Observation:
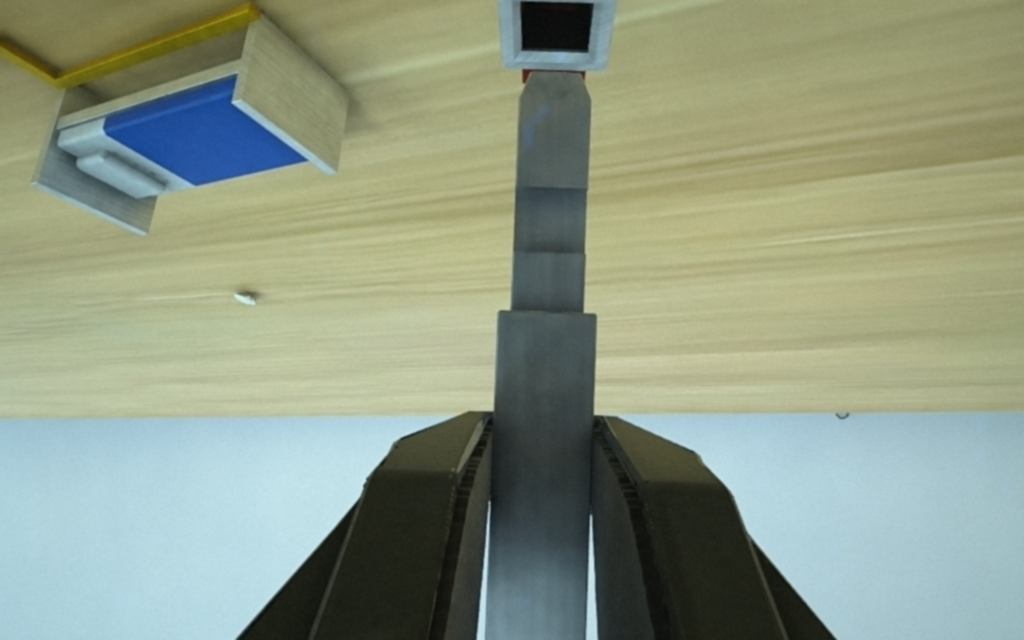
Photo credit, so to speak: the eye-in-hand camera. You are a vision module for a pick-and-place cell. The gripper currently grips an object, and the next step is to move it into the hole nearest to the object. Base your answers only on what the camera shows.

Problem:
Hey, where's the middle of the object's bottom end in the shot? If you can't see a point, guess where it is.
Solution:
(554, 80)
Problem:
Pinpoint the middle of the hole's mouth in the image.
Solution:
(555, 33)
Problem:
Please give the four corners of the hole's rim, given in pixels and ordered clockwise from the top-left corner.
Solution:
(516, 3), (597, 6), (590, 60), (517, 58)
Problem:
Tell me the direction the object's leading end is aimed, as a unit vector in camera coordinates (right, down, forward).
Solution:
[0.04, -1.00, 0.03]
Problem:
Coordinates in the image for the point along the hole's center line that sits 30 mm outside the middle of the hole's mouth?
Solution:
(545, 240)
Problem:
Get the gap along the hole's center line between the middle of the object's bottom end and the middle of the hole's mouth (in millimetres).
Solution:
7.3 mm
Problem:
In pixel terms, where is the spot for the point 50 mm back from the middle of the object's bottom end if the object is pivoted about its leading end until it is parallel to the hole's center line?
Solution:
(535, 473)
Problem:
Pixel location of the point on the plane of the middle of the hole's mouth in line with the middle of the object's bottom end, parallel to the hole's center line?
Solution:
(557, 34)
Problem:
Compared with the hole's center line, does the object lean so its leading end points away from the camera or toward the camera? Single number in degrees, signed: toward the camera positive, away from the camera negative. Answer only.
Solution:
16
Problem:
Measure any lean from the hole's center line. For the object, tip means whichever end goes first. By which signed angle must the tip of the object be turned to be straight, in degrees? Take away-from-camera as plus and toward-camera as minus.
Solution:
+16°
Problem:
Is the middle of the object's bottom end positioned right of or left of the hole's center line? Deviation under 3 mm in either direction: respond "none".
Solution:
none
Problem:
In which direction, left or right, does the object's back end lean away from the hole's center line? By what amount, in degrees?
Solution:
Right, 1°
